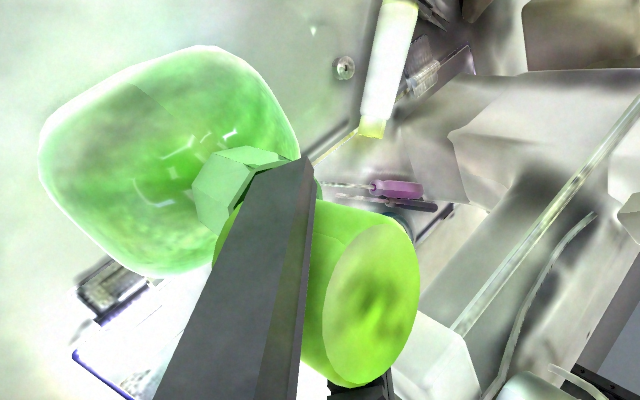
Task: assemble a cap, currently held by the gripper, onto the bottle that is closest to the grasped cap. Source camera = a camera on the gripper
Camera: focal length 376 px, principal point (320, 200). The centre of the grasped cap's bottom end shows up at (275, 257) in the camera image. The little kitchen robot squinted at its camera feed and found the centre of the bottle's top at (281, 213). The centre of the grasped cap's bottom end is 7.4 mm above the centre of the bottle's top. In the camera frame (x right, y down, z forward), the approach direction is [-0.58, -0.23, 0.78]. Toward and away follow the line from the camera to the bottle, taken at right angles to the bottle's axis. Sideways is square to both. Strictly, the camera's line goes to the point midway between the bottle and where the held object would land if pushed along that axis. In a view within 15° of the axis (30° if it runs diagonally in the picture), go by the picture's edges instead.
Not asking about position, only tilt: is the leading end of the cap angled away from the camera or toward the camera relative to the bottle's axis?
toward
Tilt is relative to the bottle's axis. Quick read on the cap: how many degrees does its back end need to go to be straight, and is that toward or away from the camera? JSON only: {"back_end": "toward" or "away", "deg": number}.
{"back_end": "toward", "deg": 2}
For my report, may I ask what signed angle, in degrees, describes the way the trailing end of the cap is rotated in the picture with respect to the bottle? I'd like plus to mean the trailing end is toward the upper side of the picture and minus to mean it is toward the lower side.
+12°
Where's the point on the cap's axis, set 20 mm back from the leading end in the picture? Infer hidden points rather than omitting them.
(331, 274)
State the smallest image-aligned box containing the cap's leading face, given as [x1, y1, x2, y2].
[208, 185, 325, 331]
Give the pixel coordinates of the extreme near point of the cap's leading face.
(218, 225)
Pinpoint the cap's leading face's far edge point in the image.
(318, 282)
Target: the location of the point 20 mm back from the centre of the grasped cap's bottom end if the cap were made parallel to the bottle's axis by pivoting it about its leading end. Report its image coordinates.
(320, 291)
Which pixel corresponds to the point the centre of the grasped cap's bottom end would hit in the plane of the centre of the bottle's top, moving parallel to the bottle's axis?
(261, 248)
